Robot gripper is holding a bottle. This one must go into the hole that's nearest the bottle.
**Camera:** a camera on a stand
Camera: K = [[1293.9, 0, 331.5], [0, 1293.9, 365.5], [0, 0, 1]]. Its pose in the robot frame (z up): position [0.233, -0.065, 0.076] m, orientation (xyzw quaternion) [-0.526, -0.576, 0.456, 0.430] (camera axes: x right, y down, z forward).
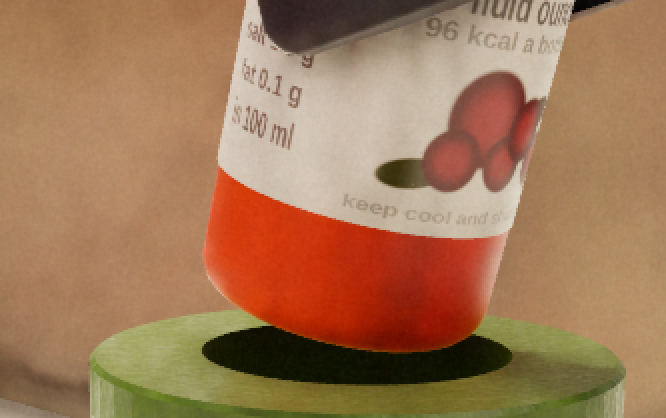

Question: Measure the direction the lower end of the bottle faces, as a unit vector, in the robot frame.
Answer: [-0.14, -0.21, -0.97]
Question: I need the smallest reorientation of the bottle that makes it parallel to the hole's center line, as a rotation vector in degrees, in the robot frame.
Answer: [12, -8, 0]
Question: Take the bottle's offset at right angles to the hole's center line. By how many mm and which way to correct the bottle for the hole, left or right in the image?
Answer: 2.3 mm right
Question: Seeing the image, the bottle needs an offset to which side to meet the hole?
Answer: The right
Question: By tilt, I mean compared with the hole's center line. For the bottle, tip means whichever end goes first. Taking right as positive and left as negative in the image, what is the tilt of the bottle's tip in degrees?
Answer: -11.6°
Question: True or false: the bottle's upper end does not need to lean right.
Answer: true
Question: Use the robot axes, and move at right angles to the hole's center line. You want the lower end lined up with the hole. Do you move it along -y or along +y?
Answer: +y
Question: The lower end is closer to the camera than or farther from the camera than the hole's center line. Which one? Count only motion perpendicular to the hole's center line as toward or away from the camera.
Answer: Farther
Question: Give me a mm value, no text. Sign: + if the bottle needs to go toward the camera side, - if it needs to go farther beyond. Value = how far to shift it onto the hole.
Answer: 2.8
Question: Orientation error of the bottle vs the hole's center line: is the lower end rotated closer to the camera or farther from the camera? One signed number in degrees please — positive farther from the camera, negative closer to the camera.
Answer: 9.0
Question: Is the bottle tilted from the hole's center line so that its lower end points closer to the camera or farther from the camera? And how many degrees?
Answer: 9.0° farther
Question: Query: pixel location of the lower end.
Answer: x=338, y=305
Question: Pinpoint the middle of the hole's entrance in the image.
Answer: x=356, y=349
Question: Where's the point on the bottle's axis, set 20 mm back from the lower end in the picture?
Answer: x=376, y=140
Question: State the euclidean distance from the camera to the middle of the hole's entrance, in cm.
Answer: 15.0 cm
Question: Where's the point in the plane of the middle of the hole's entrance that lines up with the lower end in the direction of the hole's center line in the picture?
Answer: x=337, y=344
